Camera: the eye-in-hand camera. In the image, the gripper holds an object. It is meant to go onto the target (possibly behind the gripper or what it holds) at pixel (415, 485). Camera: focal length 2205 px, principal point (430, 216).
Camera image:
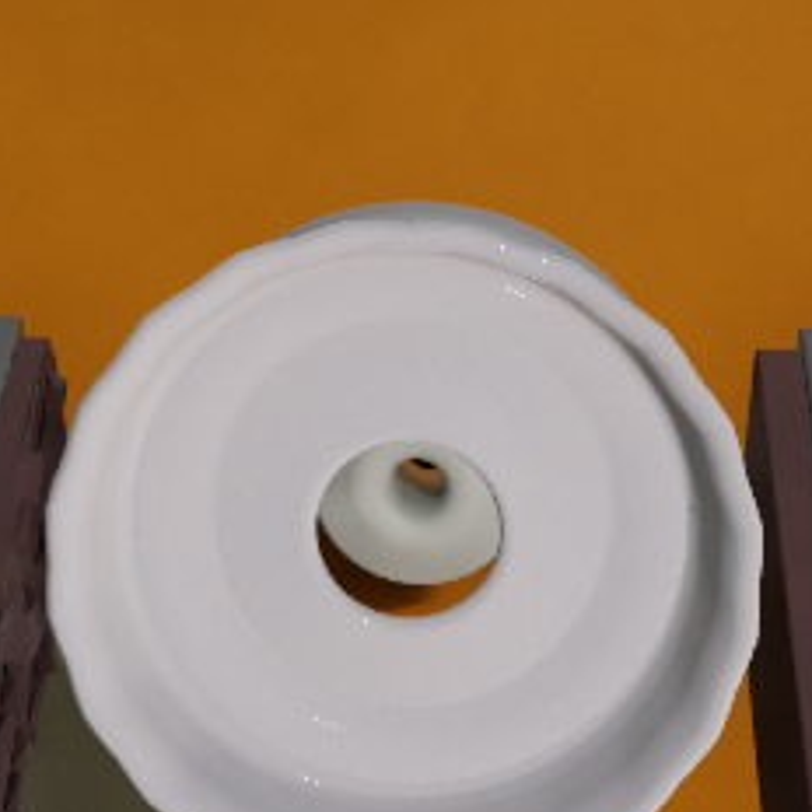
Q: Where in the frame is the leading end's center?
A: (417, 471)
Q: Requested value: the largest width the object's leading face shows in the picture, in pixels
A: 551
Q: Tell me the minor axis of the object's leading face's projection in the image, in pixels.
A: 525
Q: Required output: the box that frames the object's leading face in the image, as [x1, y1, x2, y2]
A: [145, 200, 692, 729]
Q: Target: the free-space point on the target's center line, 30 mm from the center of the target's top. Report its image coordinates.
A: (360, 631)
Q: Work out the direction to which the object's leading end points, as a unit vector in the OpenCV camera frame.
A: [0.04, -0.18, 0.98]
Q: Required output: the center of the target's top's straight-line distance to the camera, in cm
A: 17.2 cm
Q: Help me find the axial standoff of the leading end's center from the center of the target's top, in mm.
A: 3
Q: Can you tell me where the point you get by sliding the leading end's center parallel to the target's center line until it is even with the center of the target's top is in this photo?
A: (422, 457)
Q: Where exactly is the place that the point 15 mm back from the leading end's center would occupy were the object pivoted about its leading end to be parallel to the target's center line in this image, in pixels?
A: (391, 537)
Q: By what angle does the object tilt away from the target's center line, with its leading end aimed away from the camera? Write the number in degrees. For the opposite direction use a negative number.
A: 2.0
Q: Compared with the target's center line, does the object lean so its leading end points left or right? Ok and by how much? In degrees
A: 3.5° left
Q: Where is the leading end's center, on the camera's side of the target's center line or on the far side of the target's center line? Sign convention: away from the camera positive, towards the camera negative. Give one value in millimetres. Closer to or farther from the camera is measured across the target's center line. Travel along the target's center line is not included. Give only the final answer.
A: -2
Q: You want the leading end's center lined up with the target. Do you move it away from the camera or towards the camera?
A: away
